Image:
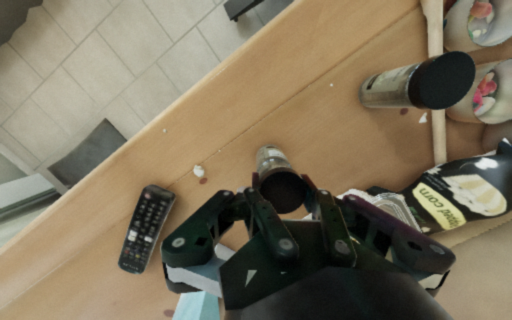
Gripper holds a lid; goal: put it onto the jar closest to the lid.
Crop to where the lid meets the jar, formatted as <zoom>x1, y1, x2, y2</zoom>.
<zoom>230, 140, 330, 240</zoom>
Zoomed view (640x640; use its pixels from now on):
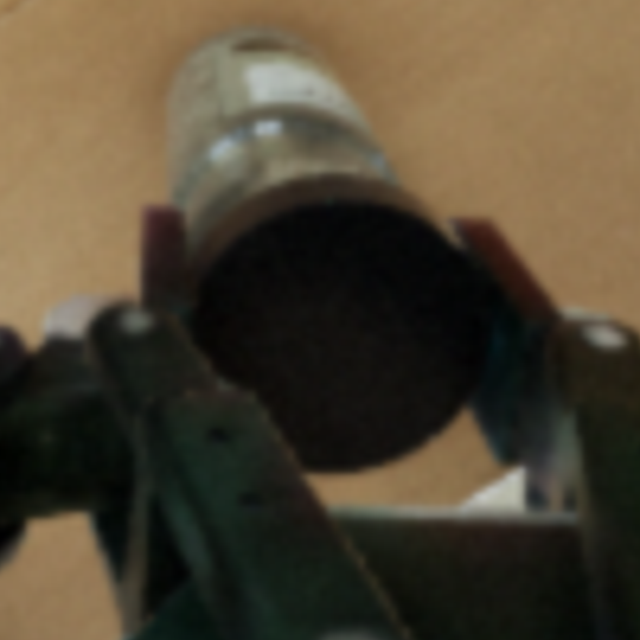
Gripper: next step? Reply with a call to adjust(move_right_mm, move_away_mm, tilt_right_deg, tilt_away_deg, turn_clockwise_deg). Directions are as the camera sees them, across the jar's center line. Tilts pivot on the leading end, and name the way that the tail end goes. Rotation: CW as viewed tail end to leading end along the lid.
adjust(-2.4, -5.8, 0, 0, 0)
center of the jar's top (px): [297, 270]
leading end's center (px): [326, 309]
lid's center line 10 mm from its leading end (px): [337, 343]
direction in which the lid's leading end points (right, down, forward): [-0.01, -0.31, 0.95]
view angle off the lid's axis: 28.9°
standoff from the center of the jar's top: 3.2 mm
